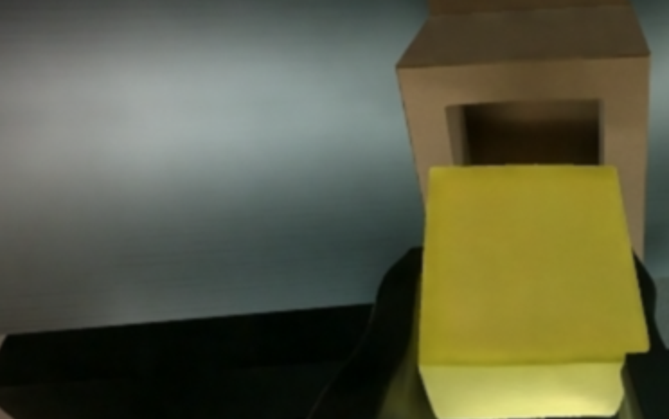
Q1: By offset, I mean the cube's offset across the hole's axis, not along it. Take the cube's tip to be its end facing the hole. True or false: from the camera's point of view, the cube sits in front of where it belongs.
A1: True

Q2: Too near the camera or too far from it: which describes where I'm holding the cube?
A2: Too near the camera.

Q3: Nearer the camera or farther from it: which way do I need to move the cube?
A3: Farther from it.

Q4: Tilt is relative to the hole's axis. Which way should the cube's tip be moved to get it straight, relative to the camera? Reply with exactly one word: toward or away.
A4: away

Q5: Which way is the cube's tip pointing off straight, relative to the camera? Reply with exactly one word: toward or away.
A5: toward

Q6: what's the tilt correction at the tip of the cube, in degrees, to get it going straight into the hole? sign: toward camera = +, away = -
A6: -22°

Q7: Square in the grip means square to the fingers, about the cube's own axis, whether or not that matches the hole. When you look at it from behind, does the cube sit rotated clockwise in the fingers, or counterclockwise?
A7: clockwise

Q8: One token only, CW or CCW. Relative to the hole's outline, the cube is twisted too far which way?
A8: CW

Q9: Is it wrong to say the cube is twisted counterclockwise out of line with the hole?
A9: Yes

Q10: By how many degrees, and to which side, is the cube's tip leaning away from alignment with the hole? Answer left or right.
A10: 6 degrees, left
